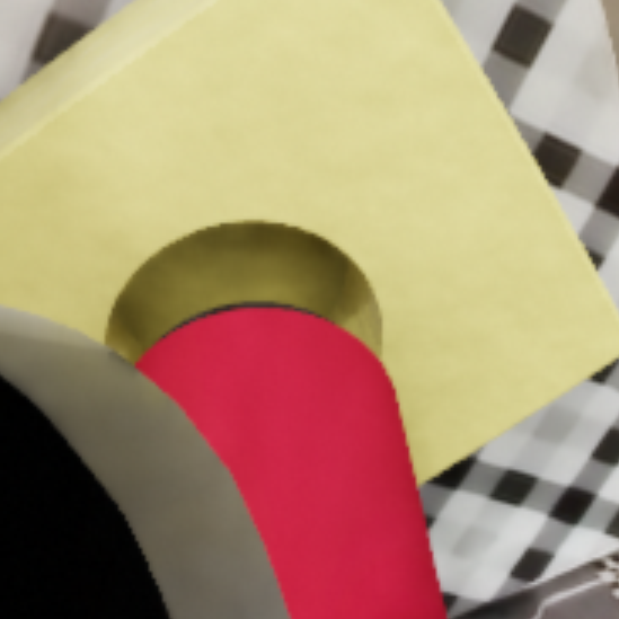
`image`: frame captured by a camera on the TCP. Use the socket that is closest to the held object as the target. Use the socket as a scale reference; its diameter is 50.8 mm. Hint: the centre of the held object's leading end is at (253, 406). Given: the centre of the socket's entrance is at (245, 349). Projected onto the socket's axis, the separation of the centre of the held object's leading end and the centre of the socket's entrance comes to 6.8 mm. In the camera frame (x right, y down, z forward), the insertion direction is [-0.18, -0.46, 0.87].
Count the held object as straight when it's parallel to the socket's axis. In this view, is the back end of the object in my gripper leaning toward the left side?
Yes
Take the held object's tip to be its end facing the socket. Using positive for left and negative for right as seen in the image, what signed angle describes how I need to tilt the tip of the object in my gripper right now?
3°
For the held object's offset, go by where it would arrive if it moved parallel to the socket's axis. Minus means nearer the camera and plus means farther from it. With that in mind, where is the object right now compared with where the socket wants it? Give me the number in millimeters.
+8.0 mm
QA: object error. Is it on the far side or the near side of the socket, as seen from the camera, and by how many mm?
Far side, 8.0 mm
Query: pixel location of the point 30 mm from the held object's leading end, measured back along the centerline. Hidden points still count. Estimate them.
(267, 518)
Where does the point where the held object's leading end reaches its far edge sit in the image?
(273, 497)
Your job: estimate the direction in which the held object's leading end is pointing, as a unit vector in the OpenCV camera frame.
[-0.12, -0.47, 0.87]
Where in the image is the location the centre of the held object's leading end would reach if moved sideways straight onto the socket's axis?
(249, 369)
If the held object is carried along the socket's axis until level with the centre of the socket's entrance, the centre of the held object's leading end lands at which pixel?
(248, 385)
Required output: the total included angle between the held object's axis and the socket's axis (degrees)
3°
